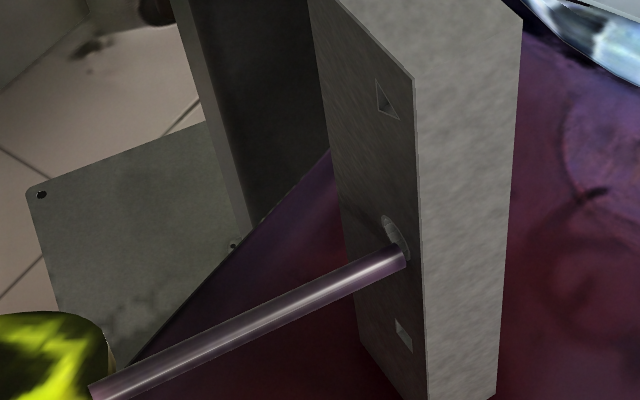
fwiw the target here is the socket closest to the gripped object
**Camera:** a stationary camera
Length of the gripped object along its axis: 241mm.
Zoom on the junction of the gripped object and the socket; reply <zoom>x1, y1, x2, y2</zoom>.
<zoom>300, 210, 420, 330</zoom>
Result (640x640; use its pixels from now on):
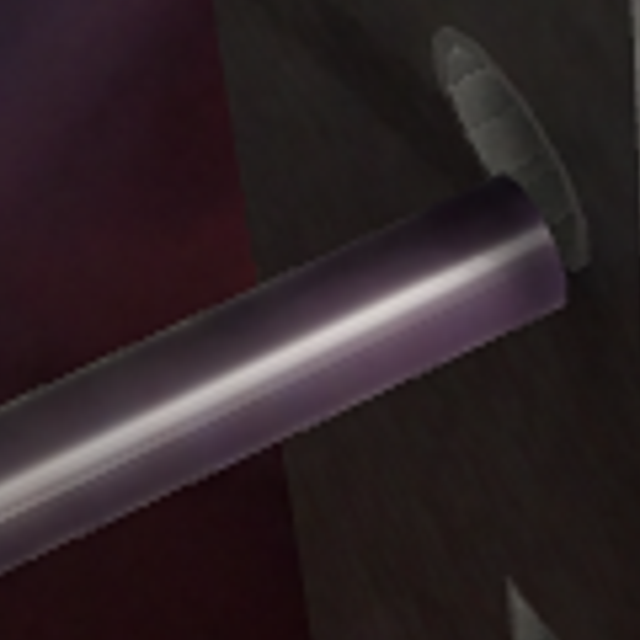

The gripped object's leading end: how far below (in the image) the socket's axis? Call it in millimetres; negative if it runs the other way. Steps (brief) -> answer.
Leading end at [531, 239], socket at [510, 148]
Gap along the axis ≈ 1.1 mm
Pushed straight in, it lands at [548, 228]
Its miss has a component of 88.3 px down in the image
Scale that way ≈ 18.96 px/mm
Offset = 88.3 / 18.96 = 4.7 mm
Answer: +4.7

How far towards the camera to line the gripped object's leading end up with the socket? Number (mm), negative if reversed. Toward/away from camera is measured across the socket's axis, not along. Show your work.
Leading end at [531, 239], socket at [510, 148]
Gap along the axis ≈ 1.1 mm
Pushed straight in, it lands at [548, 228]
Its miss has a component of 7.6 px farther from the camera
Scale that way ≈ 5.3 px/mm
Offset = 7.6 / 5.3 = 1.4 mm
Answer: +1.4

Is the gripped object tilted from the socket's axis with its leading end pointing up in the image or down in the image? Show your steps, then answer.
Leading end at [531, 239]
30 mm back along its center line: [35, 491]
If it were straight, that would be at [49, 522]
The difference has a component of 33.9 px up in the image
At about 19.45 px/mm, that's 33.9 / 19.45 = 1.7 mm
Its back end leans asin(1.7 / 30) = 3° that way, so its leading end points down in the image
Answer: down

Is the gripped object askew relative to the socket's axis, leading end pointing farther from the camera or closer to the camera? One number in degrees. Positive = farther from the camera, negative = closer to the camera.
+2
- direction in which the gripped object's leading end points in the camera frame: [0.87, -0.42, 0.26]
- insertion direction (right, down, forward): [0.85, -0.48, 0.24]
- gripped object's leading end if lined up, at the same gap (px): [492, 159]
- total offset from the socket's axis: 4.9 mm
